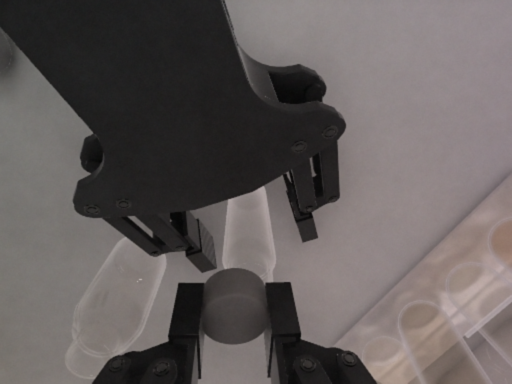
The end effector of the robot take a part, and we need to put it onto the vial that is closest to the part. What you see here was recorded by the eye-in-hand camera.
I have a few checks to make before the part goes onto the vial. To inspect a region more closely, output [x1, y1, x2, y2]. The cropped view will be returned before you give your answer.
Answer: [180, 220, 320, 360]
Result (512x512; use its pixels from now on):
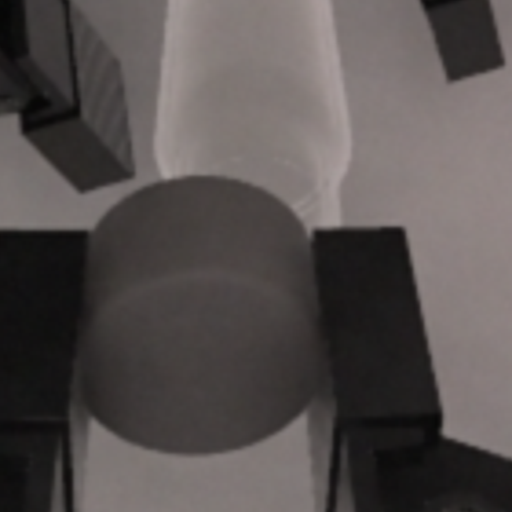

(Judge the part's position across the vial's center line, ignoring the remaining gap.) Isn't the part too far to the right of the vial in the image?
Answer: No

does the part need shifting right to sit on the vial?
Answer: yes

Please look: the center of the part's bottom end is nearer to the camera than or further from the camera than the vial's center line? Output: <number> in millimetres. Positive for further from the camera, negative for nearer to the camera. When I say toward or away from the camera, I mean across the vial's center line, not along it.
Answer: -2.3
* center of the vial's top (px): (256, 228)
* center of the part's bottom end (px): (198, 263)
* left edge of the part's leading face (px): (81, 266)
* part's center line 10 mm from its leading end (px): (198, 350)
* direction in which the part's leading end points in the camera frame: [-0.05, -0.45, 0.89]
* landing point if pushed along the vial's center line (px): (200, 209)
